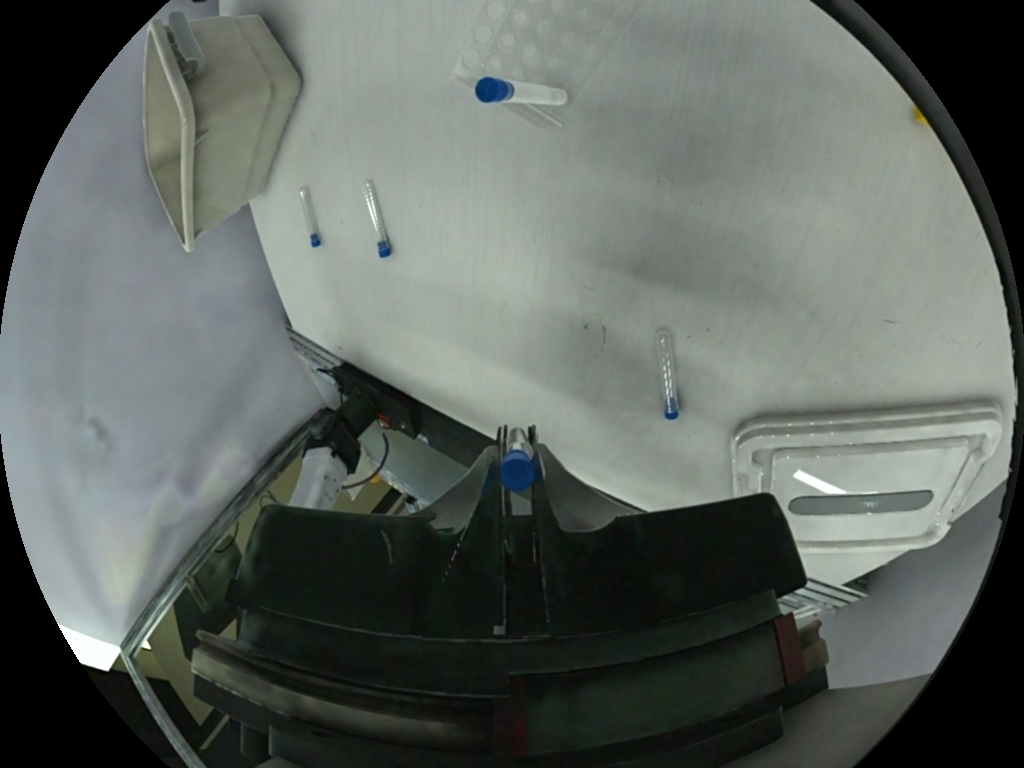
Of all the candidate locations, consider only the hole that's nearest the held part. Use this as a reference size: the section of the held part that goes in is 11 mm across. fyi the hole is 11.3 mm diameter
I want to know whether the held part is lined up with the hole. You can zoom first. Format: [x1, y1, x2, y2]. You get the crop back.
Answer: [470, 420, 570, 520]
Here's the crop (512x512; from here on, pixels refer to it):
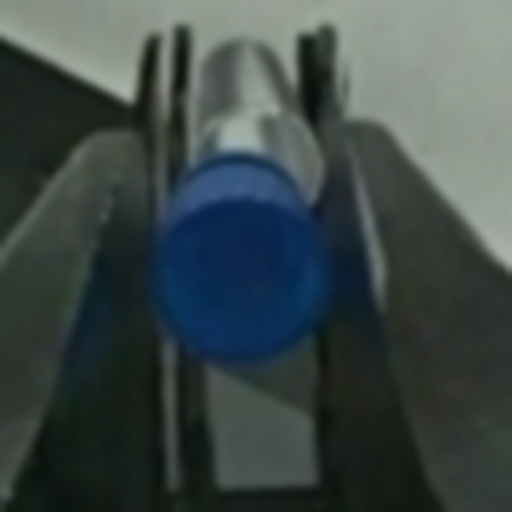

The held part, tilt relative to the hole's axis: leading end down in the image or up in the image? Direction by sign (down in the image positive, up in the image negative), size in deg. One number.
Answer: -8

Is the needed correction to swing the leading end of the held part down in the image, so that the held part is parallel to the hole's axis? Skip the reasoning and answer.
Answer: Yes

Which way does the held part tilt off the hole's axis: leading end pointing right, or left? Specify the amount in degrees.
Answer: 0°

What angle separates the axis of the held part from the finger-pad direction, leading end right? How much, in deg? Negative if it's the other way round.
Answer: -1

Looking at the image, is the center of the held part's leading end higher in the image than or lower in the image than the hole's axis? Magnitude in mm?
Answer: 0.3 mm higher
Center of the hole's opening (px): (255, 169)
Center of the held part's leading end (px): (236, 209)
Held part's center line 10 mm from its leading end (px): (239, 251)
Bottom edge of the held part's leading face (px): (236, 273)
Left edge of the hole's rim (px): (193, 169)
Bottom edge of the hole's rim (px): (255, 230)
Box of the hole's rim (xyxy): [194, 108, 317, 229]
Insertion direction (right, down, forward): [0.00, 0.03, 1.00]

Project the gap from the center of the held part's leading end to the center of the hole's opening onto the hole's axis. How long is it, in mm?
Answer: Can't tell exactly when looking along the axis: about 14 to 31 mm. A look from the side would settle it.
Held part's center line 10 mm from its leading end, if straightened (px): (238, 234)
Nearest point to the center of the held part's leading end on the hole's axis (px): (262, 212)
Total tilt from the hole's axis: 8°
